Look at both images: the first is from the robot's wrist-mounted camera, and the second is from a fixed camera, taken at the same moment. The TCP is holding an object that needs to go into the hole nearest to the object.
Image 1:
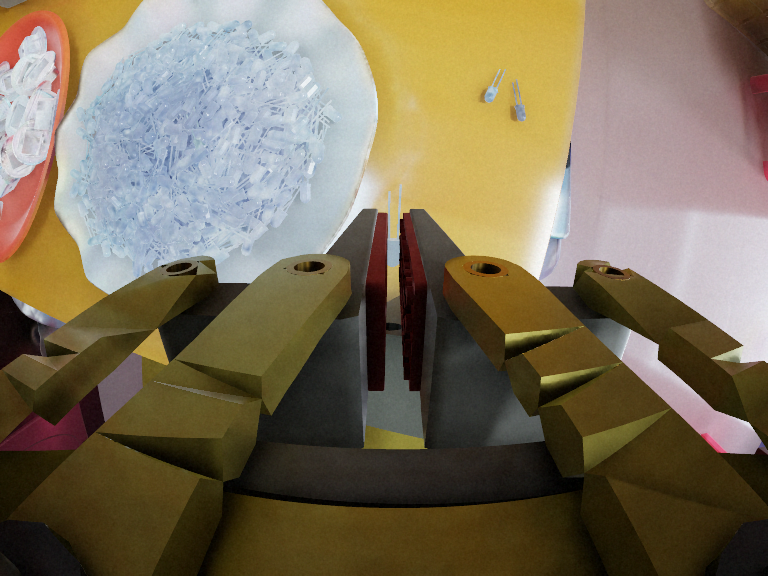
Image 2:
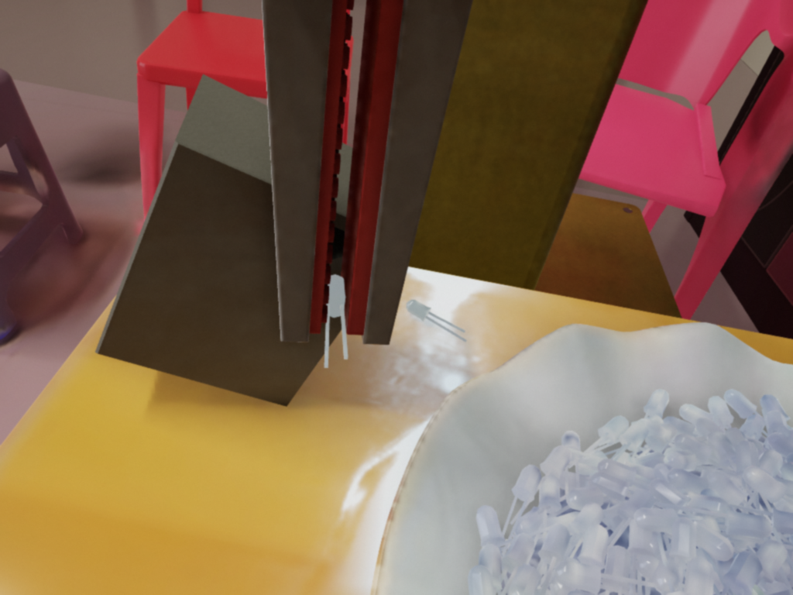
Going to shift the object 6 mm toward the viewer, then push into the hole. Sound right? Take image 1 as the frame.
Not yet. That move goes the wrong way. Tilt the object's rear end 5.5° away from the viewer, pivoting on its leading end. Shift the object 6 mm away from the viewer. Then slide it straight in.
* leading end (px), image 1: x=392, y=266
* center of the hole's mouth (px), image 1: x=389, y=326
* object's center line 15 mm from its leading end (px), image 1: x=394, y=218
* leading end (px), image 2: x=334, y=280
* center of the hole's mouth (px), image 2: x=332, y=243
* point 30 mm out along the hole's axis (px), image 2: x=334, y=334
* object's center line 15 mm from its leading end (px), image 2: x=335, y=327
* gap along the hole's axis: 21 mm
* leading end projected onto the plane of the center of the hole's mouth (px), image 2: x=333, y=220
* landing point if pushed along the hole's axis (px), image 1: x=390, y=332
